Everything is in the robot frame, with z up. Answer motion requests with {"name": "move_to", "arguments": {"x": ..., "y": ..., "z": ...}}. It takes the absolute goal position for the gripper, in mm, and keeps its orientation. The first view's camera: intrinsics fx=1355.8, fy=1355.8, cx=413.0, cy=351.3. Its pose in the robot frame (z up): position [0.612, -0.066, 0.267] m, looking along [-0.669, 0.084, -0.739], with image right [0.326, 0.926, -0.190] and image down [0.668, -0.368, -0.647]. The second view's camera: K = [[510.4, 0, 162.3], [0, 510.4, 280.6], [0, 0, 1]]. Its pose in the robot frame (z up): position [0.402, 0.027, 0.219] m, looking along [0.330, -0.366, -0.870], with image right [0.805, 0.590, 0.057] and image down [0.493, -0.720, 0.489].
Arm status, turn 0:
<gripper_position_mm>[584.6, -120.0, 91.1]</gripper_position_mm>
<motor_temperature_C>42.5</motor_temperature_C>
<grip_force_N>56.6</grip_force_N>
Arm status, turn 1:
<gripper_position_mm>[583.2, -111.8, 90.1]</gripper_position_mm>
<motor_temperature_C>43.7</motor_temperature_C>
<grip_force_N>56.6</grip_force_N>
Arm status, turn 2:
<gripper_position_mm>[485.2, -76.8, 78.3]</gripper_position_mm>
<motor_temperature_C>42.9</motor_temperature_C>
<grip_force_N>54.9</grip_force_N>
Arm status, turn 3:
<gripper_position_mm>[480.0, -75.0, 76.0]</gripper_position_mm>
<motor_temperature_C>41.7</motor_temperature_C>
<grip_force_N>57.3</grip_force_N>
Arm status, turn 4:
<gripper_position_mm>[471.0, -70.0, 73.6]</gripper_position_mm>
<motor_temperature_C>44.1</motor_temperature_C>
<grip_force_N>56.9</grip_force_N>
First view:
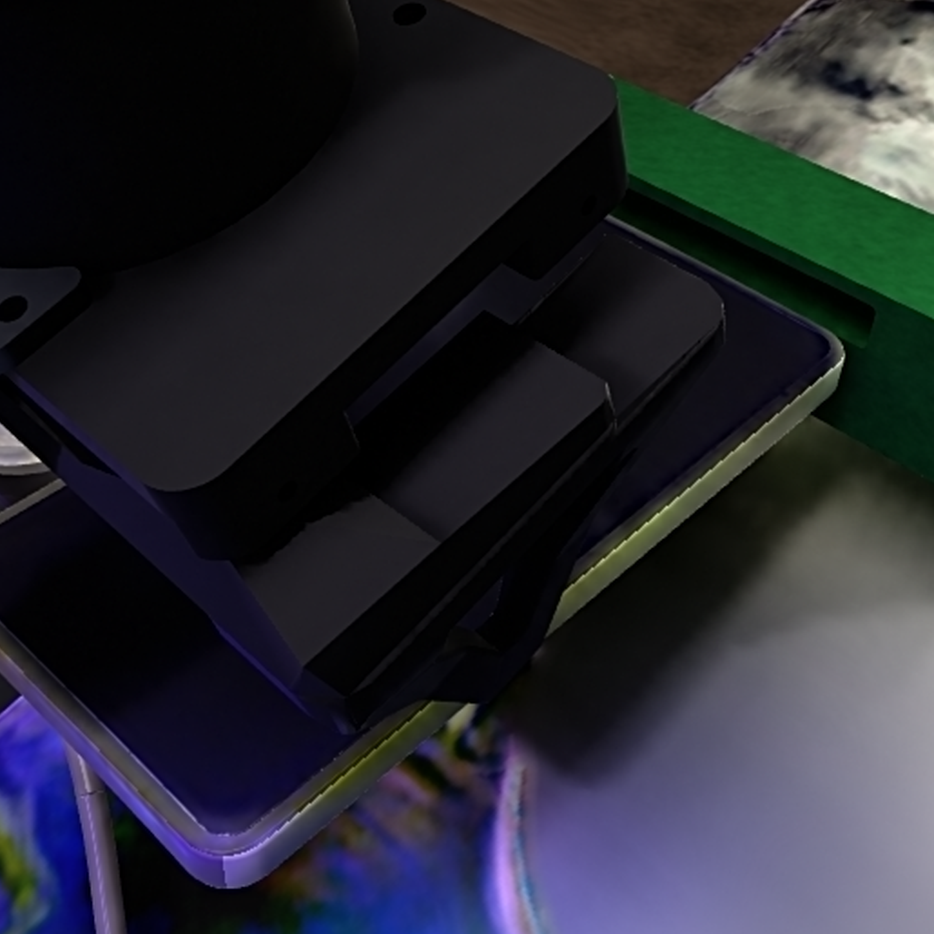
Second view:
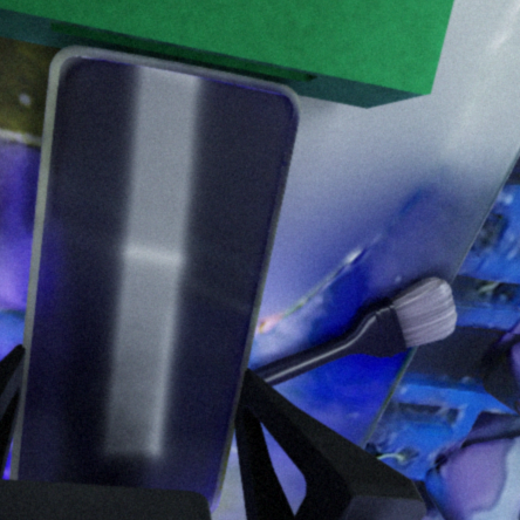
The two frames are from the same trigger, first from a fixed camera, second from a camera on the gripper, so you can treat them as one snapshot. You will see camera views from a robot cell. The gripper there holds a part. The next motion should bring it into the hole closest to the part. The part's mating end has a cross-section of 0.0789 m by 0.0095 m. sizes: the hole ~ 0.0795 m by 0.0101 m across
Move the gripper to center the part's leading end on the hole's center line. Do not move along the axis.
{"name": "move_to", "arguments": {"x": 469.9, "y": -68.5, "z": 79.6}}
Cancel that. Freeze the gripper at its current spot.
{"name": "move_to", "arguments": {"x": 471.0, "y": -70.0, "z": 73.6}}
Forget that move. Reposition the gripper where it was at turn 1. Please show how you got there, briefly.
Now at [471.0, -70.0, 73.6]
Move by [112.2, -41.8, 16.5]
x: 471.0 + 112.2 = 583.2
y: -70.0 - 41.8 = -111.8
z: 73.6 + 16.5 = 90.1
=> {"name": "move_to", "arguments": {"x": 583.2, "y": -111.8, "z": 90.1}}
